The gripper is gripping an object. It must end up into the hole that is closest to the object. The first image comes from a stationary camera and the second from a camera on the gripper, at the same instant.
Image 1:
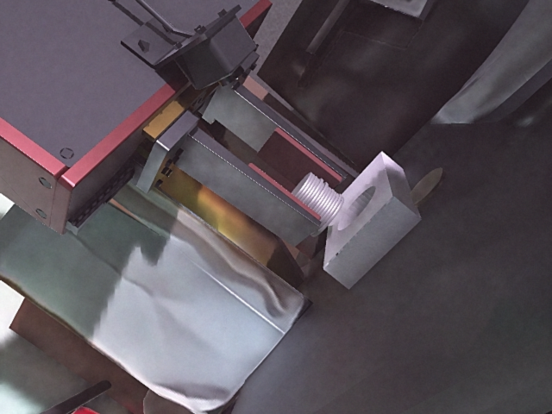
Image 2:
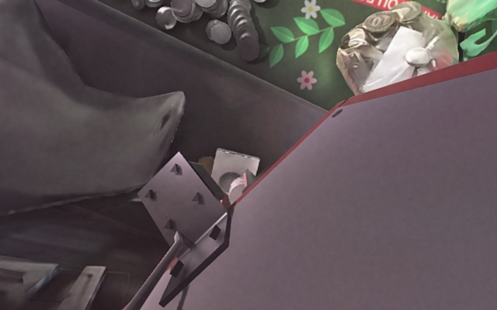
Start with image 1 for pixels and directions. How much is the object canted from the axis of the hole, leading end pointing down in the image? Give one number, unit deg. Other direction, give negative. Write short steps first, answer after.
Leading end at [328, 217]
20 mm back along its center line: [297, 192]
If it were straight, that would be at [297, 191]
The difference has a component of 0.8 px down in the image
At about 2.02 px/mm, that's 0.8 / 2.02 = 0.4 mm
Its tail end leans asin(0.4 / 20) = 1° that way, so its leading end points up in the image
=> -1

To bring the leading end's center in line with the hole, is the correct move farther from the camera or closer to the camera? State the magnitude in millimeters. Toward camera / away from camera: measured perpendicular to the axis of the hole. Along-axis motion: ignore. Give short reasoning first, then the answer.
Image 1: leading end at [328, 217], hole at [356, 207]
Image 2: leading end at [242, 189], hole at [230, 184]
Let g be the gap along the axis, d the offset away from image 1's camera, and s the offset downward in image 1
s ≈ 12.3 mm
In image 1 it looks 7.6 mm out along the axis: 0.97 g + 0.23 d - 0.01 s = 7.6
In image 2 it looks 1.7 mm out along the axis: 0.31 g + 0.91 d - 0.27 s = 1.7
Solving: g = 7.2 mm, d = 3.1 mm
=> 3.1 mm closer

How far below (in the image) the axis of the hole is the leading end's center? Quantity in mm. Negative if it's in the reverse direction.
12.3
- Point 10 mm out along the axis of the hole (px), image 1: [340, 195]
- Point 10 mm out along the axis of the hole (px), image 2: [230, 187]
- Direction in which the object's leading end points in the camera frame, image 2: [-0.04, -0.14, 0.99]
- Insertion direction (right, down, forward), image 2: [-0.02, -0.14, 0.99]
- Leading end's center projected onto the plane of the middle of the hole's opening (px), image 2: [242, 186]
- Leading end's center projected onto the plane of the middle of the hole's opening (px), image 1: [339, 226]
